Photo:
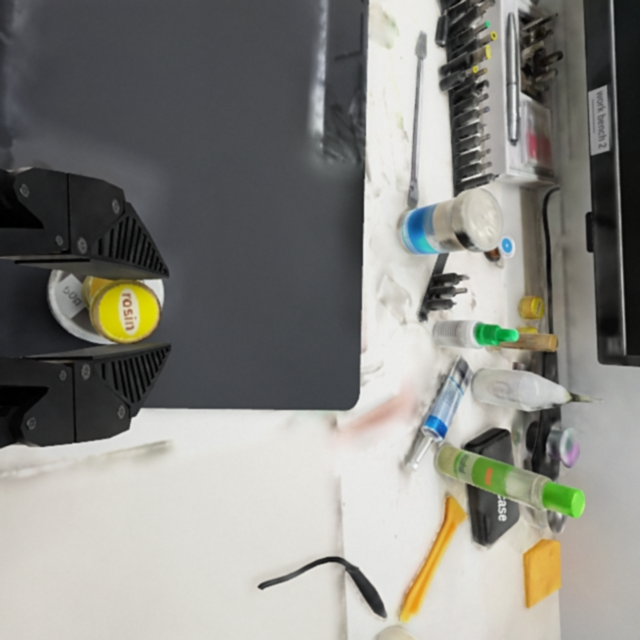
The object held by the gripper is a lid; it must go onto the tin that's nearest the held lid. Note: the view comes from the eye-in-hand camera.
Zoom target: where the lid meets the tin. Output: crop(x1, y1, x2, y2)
crop(60, 250, 220, 410)
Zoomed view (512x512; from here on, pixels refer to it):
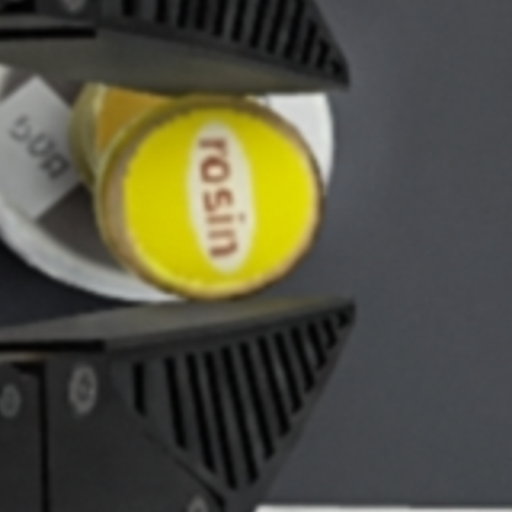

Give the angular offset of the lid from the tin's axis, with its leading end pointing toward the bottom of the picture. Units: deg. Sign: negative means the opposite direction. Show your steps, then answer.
Leading end at (207, 198)
10 mm back along its center line: (222, 197)
If it were straight, that would be at (221, 196)
The difference has a component of 0.6 px toward the bottom of the picture
At about 7.06 px/mm, that's 0.6 / 7.06 = 0.1 mm
Its tail end leans asin(0.1 / 10) = 1° that way, so its leading end points toward the top of the picture
Answer: -1

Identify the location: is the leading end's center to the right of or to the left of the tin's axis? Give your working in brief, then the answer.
Leading end at (207, 198), tin at (179, 133)
Gap along the axis ≈ 27.4 mm
Pushed straight on, it lands at (174, 202)
Its miss has a component of 4.9 px left
Scale that way ≈ 6.65 px/mm
Offset = 4.9 / 6.65 = 0.7 mm
Answer: Left

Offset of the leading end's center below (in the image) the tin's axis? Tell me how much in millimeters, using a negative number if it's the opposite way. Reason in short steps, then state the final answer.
Leading end at (207, 198), tin at (179, 133)
Gap along the axis ≈ 27.4 mm
Pushed straight on, it lands at (174, 202)
Its miss has a component of 68.9 px toward the bottom of the picture
Scale that way ≈ 6.09 px/mm
Offset = 68.9 / 6.09 = 11.3 mm
Answer: 11.3
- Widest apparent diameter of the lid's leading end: 219 px
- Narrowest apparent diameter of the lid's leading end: 202 px
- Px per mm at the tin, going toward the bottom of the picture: 6.1
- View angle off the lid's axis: 11 degrees
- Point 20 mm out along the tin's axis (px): (203, 125)
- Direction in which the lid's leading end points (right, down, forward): [-0.58, 0.00, 0.81]
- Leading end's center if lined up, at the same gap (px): (213, 121)
